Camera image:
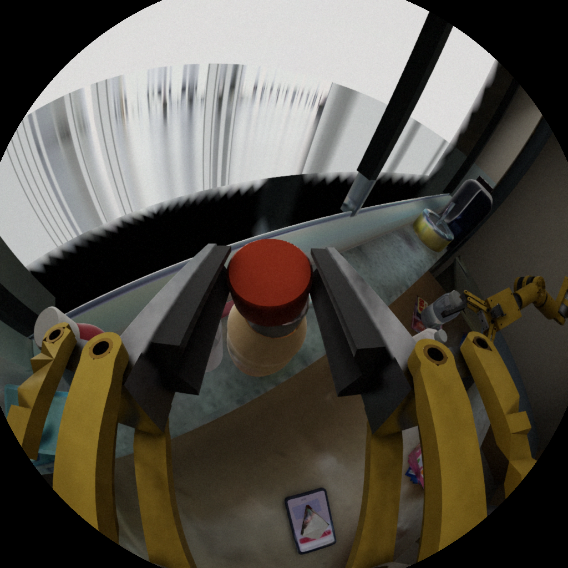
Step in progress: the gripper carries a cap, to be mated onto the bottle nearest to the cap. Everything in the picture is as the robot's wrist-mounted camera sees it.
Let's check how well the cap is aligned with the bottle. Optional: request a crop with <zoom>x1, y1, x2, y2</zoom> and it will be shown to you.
<zoom>190, 210, 330, 350</zoom>
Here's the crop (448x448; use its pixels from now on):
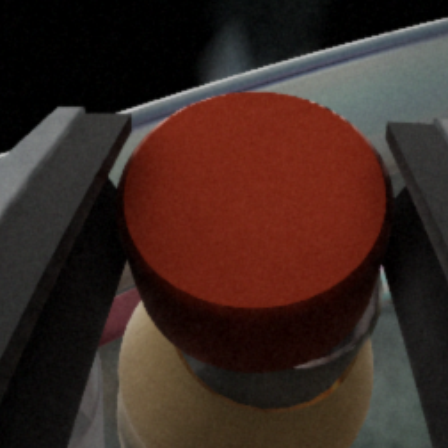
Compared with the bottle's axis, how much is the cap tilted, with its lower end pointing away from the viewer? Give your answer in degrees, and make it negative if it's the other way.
4
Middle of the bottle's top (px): (283, 276)
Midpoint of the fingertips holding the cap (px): (257, 175)
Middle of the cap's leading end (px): (255, 258)
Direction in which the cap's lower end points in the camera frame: [-0.05, 0.52, 0.85]
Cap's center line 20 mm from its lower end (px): (254, 188)
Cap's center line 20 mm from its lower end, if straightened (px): (278, 187)
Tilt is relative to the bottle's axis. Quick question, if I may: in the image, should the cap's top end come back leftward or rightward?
It should come back 9° rightward.
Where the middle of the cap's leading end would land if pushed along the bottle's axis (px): (251, 272)
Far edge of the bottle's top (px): (311, 198)
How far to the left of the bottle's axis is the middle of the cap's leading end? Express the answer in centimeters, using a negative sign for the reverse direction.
0.55
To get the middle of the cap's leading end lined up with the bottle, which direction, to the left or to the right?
Right
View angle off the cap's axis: 29°
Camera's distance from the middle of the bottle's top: 11.8 cm
